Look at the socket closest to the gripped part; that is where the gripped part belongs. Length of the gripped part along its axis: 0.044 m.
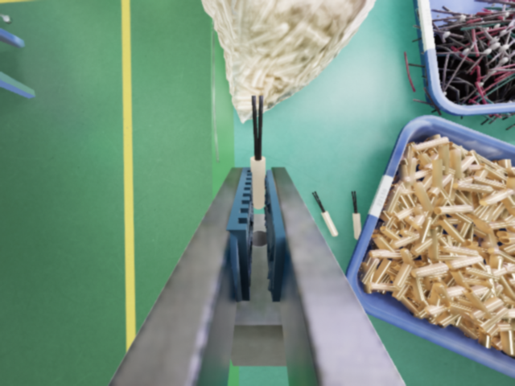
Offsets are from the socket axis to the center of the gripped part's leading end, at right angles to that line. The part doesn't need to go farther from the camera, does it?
Yes, it does.

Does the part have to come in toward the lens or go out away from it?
out
